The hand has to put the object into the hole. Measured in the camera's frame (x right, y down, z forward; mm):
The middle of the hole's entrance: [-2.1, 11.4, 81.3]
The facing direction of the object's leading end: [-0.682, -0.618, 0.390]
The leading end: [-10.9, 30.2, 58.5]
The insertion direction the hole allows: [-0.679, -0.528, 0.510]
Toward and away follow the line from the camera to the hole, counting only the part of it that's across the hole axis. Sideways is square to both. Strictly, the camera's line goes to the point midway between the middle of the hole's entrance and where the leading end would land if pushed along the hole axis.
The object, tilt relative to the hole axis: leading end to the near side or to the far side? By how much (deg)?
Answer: near side, 8°

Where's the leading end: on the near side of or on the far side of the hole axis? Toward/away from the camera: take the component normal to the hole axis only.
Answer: near side

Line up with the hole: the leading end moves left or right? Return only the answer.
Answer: right
